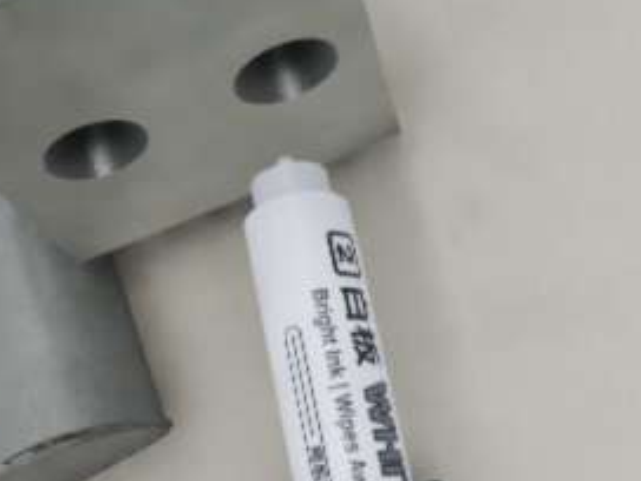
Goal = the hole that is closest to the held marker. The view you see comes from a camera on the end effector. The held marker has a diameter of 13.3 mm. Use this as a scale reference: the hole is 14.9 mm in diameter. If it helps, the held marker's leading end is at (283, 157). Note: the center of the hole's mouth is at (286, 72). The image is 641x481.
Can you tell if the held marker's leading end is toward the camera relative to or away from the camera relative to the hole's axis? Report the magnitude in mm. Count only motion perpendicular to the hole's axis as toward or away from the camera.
0 mm
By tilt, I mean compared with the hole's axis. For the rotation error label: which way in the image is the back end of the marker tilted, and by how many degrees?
Left, 8.3°
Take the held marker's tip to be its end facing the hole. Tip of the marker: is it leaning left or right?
Right.
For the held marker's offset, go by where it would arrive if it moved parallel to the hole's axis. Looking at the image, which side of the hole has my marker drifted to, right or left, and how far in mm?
Left, 4 mm
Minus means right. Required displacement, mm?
-4 mm
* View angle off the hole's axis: 60.4°
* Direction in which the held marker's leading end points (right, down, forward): [-0.18, -0.84, 0.52]
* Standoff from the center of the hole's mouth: 12 mm
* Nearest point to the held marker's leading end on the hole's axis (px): (315, 144)
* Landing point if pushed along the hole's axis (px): (255, 85)
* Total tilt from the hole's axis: 8.3°
